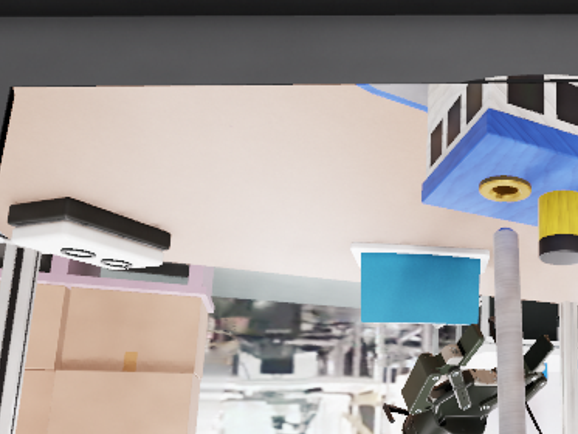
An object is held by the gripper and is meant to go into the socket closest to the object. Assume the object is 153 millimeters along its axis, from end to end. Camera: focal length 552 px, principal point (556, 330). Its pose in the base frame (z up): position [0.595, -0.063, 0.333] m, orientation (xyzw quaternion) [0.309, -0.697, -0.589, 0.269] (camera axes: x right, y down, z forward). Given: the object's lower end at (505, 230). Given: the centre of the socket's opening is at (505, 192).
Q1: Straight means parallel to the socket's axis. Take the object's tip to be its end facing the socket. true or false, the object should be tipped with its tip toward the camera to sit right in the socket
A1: true
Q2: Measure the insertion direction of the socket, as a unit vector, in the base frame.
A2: [0.00, 0.00, -1.00]
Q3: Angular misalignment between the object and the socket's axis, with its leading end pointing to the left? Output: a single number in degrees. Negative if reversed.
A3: 2
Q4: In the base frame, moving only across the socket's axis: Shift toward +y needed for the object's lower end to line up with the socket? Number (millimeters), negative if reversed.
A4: 1.2
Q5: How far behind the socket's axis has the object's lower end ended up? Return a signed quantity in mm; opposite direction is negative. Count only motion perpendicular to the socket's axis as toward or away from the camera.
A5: -1.5
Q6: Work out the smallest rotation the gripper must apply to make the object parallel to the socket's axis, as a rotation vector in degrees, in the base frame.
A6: [-6, -3, 0]
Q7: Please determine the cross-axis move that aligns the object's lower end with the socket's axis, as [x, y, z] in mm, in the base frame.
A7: [-1.0, 1.2, 0.0]
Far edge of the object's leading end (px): (505, 235)
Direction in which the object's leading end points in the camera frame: [-0.06, -0.96, 0.26]
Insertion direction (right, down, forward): [-0.01, -0.99, 0.16]
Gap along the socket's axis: 13.3 mm
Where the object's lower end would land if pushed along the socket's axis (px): (505, 190)
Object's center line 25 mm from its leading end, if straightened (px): (505, 307)
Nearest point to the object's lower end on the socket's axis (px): (505, 231)
